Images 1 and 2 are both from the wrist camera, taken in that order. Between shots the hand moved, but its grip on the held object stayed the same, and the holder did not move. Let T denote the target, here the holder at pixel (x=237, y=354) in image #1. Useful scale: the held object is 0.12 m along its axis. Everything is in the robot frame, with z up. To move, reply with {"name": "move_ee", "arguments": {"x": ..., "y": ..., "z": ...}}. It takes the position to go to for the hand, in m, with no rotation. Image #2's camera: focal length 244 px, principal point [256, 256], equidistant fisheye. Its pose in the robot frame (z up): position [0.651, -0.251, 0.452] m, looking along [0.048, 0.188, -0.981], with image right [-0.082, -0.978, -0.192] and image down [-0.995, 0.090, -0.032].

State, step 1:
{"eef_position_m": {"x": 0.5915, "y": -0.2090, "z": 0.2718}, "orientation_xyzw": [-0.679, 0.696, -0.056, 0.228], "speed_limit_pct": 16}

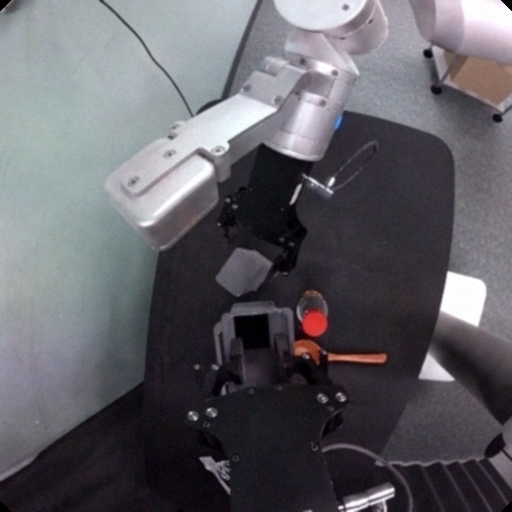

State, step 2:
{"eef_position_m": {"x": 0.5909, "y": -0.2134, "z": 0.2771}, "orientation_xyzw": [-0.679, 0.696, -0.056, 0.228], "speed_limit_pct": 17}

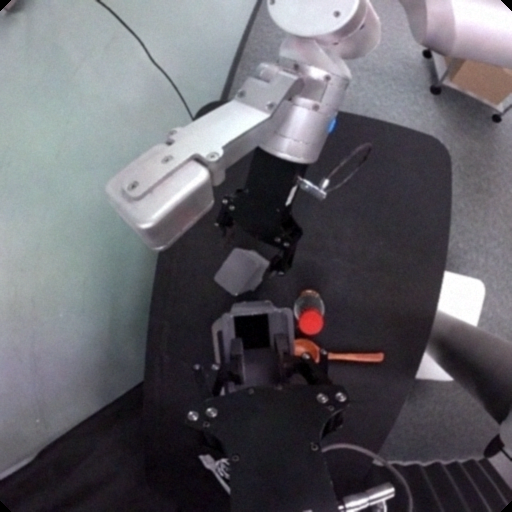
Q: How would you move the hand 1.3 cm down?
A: {"name": "move_ee", "arguments": {"x": 0.5909, "y": -0.2134, "z": 0.2641}}
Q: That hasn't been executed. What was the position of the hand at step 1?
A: {"x": 0.5915, "y": -0.2090, "z": 0.2718}
